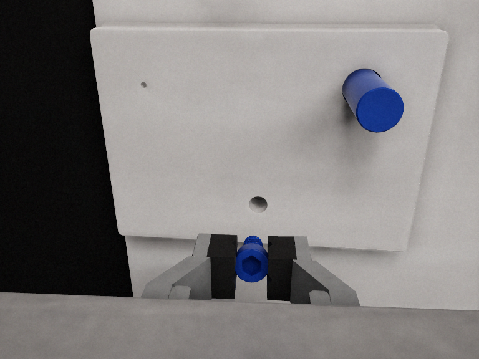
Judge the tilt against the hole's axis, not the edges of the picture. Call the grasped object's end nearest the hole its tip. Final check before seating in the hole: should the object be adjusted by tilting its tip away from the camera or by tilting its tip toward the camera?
It should be adjusted by tilting its tip 18° toward the camera.

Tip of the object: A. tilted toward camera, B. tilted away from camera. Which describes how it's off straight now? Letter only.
B

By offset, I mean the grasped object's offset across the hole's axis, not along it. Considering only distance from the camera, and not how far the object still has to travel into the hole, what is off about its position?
It is too far from the camera

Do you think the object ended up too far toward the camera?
No
